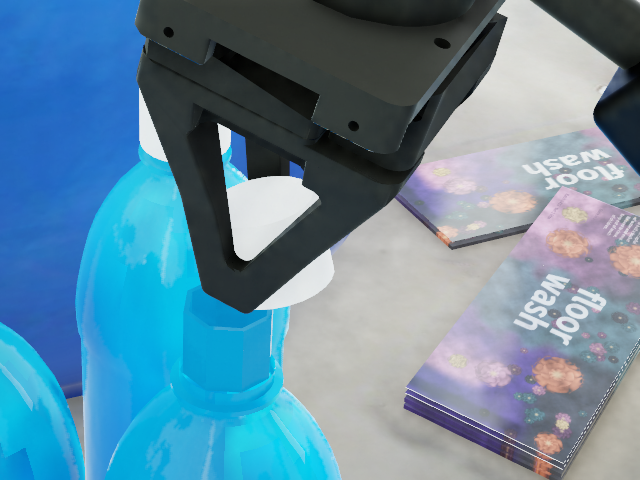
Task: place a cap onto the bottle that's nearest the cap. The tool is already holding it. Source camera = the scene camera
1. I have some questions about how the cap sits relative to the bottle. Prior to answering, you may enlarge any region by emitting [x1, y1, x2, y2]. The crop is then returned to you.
[100, 90, 440, 430]
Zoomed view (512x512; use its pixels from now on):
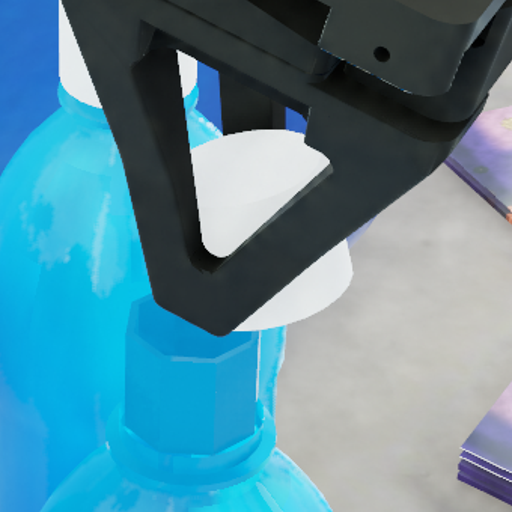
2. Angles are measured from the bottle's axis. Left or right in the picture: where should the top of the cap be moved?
Right
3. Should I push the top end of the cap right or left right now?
Right
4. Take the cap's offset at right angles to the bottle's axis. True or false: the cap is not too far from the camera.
False
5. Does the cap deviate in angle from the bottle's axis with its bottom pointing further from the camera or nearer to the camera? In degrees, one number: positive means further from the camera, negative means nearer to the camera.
-6
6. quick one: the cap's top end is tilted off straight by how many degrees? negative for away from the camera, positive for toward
-6°
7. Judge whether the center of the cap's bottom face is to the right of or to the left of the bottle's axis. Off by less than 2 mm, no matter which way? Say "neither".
Right
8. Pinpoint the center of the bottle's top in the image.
(194, 322)
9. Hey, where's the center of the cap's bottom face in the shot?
(268, 285)
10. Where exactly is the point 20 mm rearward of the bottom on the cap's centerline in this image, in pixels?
(245, 187)
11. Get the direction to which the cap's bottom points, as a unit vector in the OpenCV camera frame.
[0.19, 0.87, 0.46]
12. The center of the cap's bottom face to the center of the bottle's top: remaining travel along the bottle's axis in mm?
6.7 mm
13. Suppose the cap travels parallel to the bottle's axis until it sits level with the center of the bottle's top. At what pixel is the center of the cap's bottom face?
(266, 315)
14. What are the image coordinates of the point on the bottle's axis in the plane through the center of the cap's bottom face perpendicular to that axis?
(195, 291)
